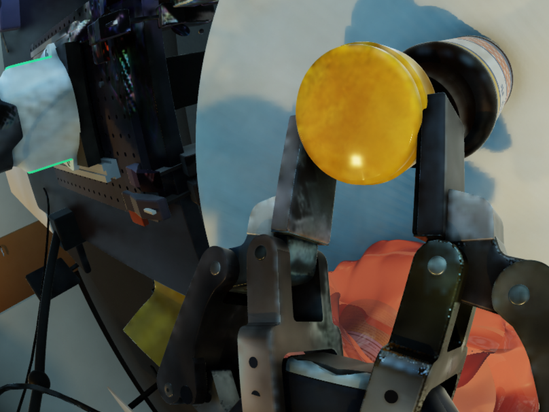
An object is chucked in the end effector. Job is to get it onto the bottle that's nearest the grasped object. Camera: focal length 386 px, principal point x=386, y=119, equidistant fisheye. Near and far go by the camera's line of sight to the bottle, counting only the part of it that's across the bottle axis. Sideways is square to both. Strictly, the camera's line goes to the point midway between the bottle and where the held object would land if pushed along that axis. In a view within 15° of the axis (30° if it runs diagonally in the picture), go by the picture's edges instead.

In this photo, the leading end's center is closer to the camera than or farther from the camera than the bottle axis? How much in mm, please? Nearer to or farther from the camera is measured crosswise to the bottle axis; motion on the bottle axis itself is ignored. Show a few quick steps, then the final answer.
Leading end at x=375, y=111, bottle at x=411, y=121
Gap along the axis ≈ 8.2 mm
Pushed straight on, it lands at x=385, y=106
Its miss has a component of 14.5 px farther from the camera
Scale that way ≈ 2.83 px/mm
Offset = 14.5 / 2.83 = 5.1 mm
=> 5.1 mm farther

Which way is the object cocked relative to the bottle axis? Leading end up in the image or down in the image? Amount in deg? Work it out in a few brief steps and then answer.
Leading end at x=375, y=111
10 mm back along its center line: x=359, y=114
If it were straight, that would be at x=360, y=119
The difference has a component of 5.0 px up in the image
At about 3.55 px/mm, that's 5.0 / 3.55 = 1.4 mm
Its tail end leans asin(1.4 / 10) = 8° that way, so its leading end points down in the image
=> 8 degrees down
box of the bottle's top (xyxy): [366, 72, 460, 168]
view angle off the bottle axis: 24 degrees
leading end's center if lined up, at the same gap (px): x=402, y=128
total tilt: 9 degrees
